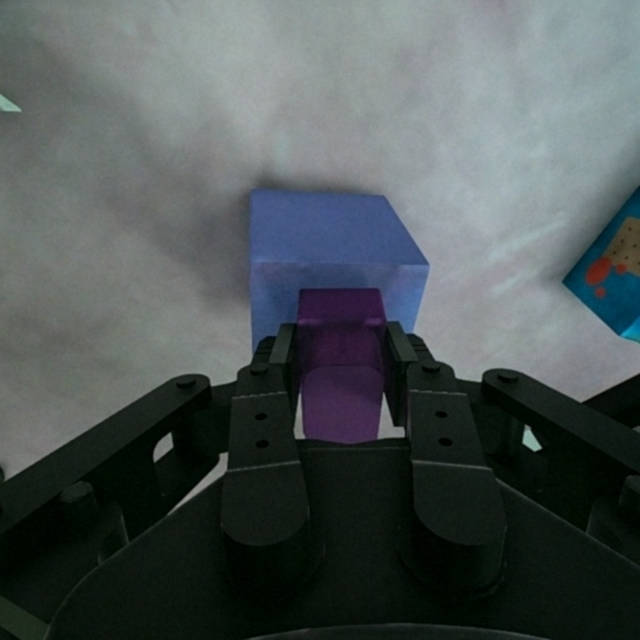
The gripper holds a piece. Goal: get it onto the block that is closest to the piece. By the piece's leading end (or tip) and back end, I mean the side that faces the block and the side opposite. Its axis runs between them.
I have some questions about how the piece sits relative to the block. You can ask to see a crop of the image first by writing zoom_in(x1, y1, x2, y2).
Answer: zoom_in(190, 160, 520, 490)
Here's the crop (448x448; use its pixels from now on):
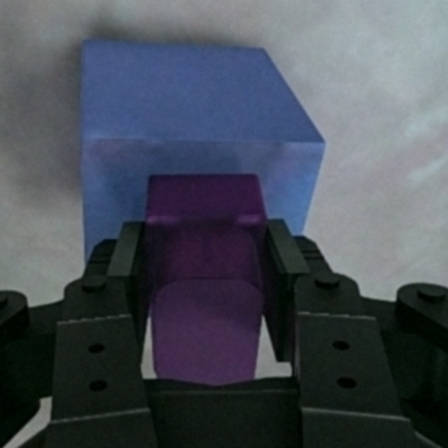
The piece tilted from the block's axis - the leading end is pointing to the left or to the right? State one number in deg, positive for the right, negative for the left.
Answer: 7
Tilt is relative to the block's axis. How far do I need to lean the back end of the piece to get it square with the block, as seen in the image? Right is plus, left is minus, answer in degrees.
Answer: 7°
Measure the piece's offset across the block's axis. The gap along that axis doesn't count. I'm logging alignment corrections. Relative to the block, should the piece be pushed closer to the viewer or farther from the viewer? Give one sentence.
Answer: It should be pushed closer to the viewer.
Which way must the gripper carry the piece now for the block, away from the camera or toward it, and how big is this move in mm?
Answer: Toward the camera, 4.3 mm.
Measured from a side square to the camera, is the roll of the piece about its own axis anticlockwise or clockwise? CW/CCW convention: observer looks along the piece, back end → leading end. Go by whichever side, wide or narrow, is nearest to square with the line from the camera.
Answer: clockwise
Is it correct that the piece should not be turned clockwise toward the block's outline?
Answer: No
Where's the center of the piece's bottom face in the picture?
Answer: (201, 261)
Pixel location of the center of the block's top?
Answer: (196, 238)
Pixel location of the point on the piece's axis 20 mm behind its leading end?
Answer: (203, 310)
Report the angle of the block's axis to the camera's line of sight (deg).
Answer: 41
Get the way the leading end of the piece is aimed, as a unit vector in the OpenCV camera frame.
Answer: [0.00, -0.61, 0.79]
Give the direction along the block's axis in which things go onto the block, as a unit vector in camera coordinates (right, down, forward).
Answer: [-0.13, -0.61, 0.78]
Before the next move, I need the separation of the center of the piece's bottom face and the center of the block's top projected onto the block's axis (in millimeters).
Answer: 5.5
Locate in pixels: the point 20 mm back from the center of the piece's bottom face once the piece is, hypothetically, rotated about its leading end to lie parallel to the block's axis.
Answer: (213, 310)
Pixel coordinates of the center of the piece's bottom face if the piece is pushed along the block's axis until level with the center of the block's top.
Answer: (198, 249)
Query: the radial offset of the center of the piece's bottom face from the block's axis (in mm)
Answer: 4.3
